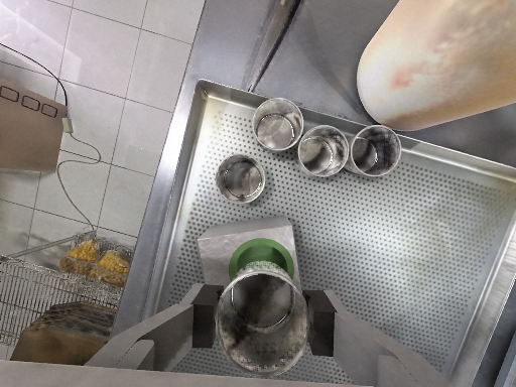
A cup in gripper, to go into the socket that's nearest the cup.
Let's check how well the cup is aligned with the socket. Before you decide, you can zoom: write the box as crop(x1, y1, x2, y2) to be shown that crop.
crop(170, 180, 350, 360)
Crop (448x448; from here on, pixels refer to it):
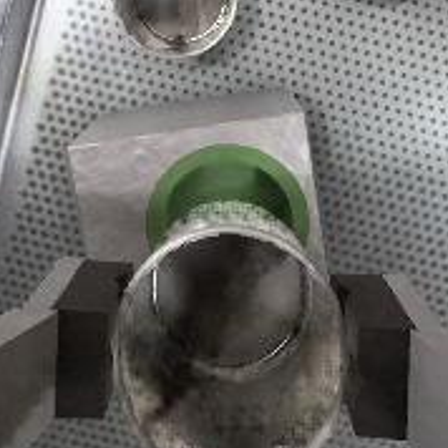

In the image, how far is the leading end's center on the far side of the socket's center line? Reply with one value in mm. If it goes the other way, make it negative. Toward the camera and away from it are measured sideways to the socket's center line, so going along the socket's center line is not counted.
-2.4

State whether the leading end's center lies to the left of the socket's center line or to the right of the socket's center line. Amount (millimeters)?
Left, 0.3 mm

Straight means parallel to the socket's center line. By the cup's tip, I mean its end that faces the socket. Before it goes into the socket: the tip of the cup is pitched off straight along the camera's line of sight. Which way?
Away from the lens

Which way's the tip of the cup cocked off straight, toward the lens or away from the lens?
Away

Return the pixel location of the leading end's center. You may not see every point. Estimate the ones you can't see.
(228, 283)

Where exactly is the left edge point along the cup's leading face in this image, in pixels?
(148, 286)

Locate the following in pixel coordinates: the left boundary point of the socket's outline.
(161, 226)

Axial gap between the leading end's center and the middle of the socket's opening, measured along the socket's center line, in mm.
28.7 mm

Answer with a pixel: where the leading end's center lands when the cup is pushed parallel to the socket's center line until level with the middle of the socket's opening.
(226, 216)
